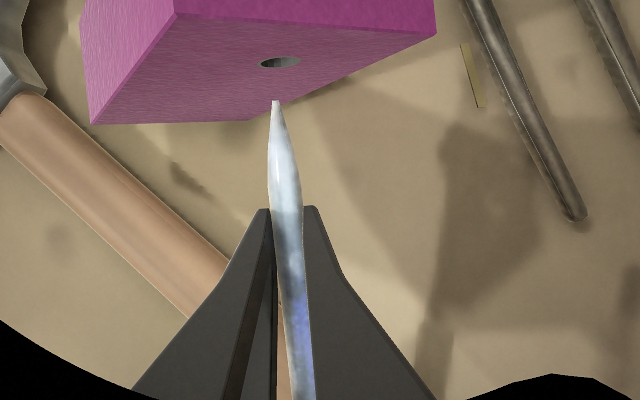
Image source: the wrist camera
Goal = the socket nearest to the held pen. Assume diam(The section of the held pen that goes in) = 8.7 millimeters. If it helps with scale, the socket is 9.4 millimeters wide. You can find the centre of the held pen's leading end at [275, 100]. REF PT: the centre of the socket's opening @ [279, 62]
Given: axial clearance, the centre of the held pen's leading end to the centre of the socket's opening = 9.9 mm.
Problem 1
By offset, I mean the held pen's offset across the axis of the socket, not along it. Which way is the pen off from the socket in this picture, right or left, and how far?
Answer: Left, 2.0 mm
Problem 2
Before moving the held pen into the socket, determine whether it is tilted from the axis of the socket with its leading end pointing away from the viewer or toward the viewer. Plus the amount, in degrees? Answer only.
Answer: toward, 16°
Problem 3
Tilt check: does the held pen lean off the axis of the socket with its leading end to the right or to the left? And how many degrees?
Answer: right, 1°
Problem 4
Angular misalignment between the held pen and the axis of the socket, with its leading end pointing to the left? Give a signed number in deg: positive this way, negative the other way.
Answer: -1
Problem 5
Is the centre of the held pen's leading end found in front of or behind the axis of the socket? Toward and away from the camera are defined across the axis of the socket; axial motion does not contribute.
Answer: in front
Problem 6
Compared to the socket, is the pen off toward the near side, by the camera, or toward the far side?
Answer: Toward the near side, 2.1 mm.
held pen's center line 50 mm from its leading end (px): [294, 281]
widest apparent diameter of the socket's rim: 37 px
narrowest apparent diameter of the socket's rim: 9 px
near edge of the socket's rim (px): [278, 57]
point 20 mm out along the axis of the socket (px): [287, 140]
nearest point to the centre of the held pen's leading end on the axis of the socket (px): [283, 101]
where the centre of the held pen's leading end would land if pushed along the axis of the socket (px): [270, 61]
